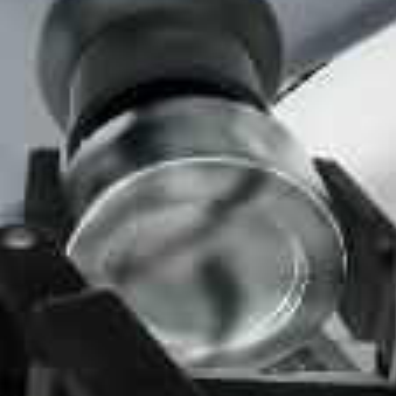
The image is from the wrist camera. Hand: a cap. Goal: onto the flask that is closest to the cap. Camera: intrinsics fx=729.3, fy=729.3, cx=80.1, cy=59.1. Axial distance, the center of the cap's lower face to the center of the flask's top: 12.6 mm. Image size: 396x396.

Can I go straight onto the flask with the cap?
Not yet. Swing the cap's tail end 3° to the left, pivoting on its leading end. Shift the cap 1.0 mm to the left and 4.5 mm nearer to the camera. Then slide it straight on.

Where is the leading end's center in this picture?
(185, 208)

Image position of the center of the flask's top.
(172, 159)

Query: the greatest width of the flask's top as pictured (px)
214 px

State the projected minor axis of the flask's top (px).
176 px

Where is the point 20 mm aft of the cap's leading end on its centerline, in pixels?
(200, 273)

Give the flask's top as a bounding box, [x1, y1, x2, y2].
[66, 65, 280, 241]

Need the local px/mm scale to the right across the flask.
4.3

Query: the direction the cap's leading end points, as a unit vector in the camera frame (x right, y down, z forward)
[-0.02, -0.45, 0.89]

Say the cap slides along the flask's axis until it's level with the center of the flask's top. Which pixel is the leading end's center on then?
(179, 174)
